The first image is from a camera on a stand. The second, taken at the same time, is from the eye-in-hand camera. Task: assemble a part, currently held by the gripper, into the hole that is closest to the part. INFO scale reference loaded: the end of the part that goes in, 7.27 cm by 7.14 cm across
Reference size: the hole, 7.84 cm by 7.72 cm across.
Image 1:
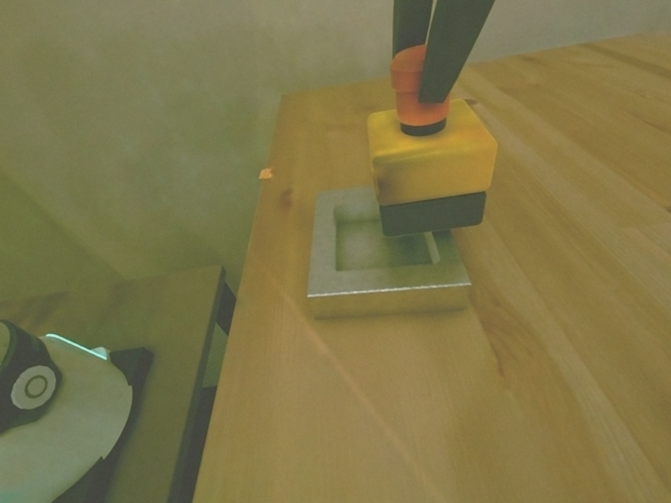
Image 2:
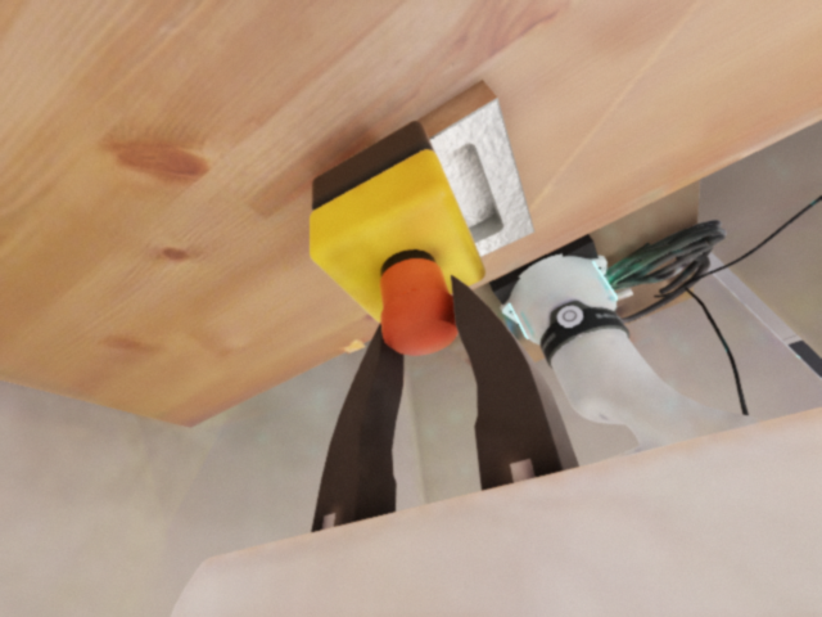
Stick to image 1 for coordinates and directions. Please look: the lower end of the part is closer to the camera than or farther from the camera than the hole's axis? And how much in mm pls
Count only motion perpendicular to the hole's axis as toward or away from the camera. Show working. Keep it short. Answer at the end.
Image 1: leading end at [423, 204], hole at [380, 230]
Image 2: leading end at [390, 194], hole at [439, 216]
Let g be the gap along the axis, d the offset away from image 1's camera, and s the offset to the right in image 1
s ≈ 33.4 mm
In image 1 it looks 19.7 mm out along the axis: 0.74 g + 0.67 d - 0.06 s = 19.7
In image 2 it looks -24.7 mm across the axis (right is positive): -1.0 d + 0.02 s = -24.7
Solving: g = 6.4 mm, d = 25.4 mm
Answer: farther, 25.4 mm

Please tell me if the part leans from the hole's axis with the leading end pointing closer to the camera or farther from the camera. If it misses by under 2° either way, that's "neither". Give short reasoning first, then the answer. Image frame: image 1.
If it were straight, the part would be seen about 53° from end-on
It's seen about 53° from end-on
Its rear end leans 53 - 53 = 0°
Answer: neither

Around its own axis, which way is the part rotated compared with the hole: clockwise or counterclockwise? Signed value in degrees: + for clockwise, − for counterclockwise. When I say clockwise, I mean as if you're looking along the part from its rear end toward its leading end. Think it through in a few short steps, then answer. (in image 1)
Across its leading end, its midline runs from [380, 211] to [468, 197]
Matched to the hole, that would run from [380, 211] to [468, 196]
So it's rolled about 1° clockwise
Answer: 1

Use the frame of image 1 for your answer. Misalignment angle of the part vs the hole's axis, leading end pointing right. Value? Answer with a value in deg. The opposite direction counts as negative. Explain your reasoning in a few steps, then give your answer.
Leading end at [423, 204]
50 mm back along its center line: [422, 147]
If it were straight, that would be at [429, 146]
The difference has a component of 6.5 px left
At about 1.49 px/mm, that's 6.5 / 1.49 = 4.4 mm
Its rear end leans asin(4.4 / 50) = 5° that way, so its leading end points right
Answer: 5
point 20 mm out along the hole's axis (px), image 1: [379, 210]
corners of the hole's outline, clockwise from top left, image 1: [333, 205], [420, 196], [441, 263], [331, 272]
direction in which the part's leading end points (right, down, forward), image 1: [0.22, 0.70, 0.68]
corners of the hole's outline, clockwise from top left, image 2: [363, 202], [473, 139], [505, 228], [415, 272]
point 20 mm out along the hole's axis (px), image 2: [445, 233]
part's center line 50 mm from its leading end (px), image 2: [401, 250]
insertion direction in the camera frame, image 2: [-0.14, -0.76, 0.64]
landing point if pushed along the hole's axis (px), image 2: [389, 189]
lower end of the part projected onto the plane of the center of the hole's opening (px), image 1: [422, 210]
